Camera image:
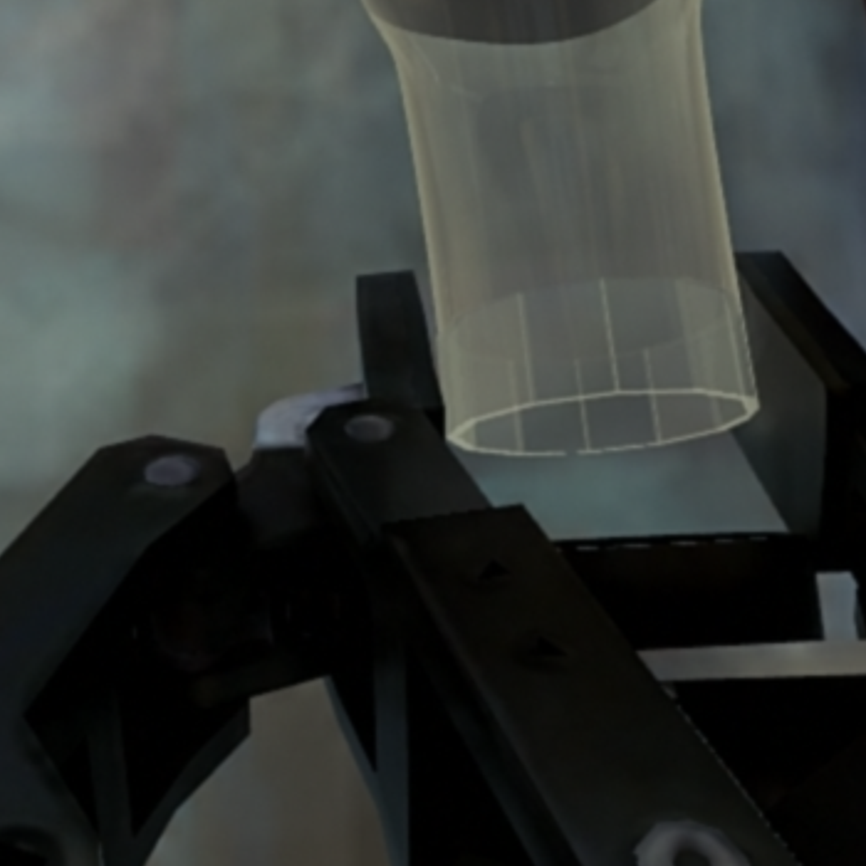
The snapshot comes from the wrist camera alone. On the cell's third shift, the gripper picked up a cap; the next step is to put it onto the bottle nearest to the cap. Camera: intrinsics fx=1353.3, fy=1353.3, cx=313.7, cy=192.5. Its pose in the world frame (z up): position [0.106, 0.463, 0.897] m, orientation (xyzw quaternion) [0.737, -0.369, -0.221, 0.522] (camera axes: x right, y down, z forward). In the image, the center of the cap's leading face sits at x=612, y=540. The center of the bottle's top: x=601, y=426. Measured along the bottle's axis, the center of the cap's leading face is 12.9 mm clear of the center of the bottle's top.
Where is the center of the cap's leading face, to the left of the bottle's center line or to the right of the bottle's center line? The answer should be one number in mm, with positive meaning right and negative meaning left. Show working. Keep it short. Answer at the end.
Leading end at x=612, y=540, bottle at x=601, y=426
Gap along the axis ≈ 12.9 mm
Pushed straight on, it lands at x=596, y=422
Its miss has a component of 4.0 px left
Scale that way ≈ 9.0 px/mm
Offset = 4.0 / 9.0 = 0.4 mm
Answer: -0.4

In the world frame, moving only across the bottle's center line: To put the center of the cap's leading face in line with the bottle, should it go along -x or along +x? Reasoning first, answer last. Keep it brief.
Move right ≈ 0.4 mm, along [0.79, -0.62, 0.00]
Move to the far side ≈ 2.4 mm, along [-0.62, -0.79, 0.00]
x: 0.4 × 0.79 + 2.4 × -0.62 = -1.2 mm
Answer: -x

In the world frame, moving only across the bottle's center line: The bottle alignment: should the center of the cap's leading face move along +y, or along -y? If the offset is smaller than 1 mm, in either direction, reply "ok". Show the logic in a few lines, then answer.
Move right ≈ 0.4 mm, along [0.79, -0.62, 0.00]
Move to the far side ≈ 2.4 mm, along [-0.62, -0.79, 0.00]
y: 0.4 × -0.62 + 2.4 × -0.79 = -2.1 mm
Answer: -y

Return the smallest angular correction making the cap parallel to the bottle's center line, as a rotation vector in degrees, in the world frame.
[-5, 6, 0]

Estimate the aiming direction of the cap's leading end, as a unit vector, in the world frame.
[0.11, 0.08, -0.99]

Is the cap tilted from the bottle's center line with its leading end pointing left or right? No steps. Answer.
right

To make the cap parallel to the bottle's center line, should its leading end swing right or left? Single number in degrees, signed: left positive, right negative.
+2

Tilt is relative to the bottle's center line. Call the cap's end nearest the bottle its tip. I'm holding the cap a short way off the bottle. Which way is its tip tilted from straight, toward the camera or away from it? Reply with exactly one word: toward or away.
toward

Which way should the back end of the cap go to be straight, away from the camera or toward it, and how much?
Toward the camera, 8 degrees.

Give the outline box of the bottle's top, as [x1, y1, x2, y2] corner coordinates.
[446, 391, 760, 455]

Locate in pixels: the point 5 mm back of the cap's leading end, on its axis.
x=617, y=587

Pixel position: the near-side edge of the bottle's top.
x=597, y=395

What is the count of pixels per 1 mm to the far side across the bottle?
1.6

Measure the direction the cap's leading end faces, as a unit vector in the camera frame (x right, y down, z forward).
[-0.05, -0.97, 0.23]
